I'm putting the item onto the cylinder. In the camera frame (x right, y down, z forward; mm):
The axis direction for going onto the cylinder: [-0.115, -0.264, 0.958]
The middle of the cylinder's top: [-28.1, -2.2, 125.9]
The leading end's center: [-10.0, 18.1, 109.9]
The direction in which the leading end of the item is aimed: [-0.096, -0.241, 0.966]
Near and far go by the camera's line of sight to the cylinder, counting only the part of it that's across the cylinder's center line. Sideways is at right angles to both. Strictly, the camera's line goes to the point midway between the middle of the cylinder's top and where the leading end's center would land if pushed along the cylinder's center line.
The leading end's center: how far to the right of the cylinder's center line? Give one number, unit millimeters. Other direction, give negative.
17.9

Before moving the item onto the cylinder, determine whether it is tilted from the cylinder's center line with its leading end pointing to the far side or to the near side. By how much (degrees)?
Far side, 1°

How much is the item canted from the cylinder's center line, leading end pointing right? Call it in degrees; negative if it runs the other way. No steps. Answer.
1

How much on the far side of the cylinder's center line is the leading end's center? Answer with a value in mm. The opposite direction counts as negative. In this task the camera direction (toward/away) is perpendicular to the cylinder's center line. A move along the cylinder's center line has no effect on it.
12.7
